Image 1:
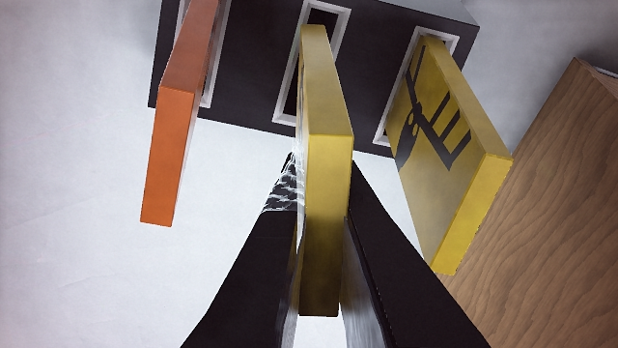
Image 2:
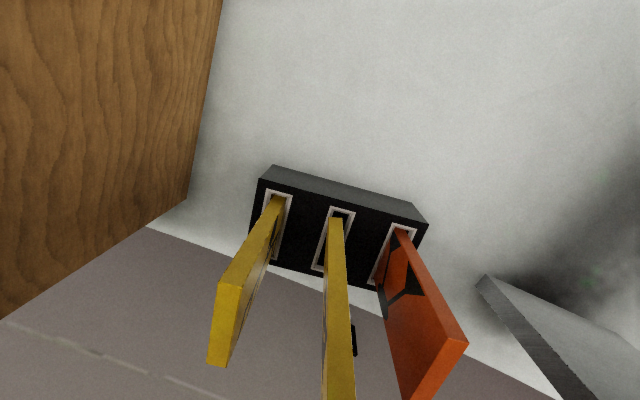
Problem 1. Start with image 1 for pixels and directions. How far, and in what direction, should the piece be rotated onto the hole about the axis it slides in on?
11 degrees clockwise

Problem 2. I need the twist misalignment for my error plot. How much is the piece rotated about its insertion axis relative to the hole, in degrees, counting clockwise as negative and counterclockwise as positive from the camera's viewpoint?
11°

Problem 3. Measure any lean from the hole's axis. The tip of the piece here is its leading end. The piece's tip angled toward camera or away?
away

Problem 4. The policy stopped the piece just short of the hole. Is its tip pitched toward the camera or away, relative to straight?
Its tip is pitched away from the camera.

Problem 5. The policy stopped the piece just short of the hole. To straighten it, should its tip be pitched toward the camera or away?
Its tip should be pitched toward the camera.

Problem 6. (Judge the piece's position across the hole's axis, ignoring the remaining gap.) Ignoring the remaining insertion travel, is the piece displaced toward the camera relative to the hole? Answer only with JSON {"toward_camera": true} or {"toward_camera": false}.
{"toward_camera": false}

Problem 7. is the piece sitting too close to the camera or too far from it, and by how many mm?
too far from the camera, 2.1 mm

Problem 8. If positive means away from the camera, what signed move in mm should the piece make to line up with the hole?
-2.1 mm
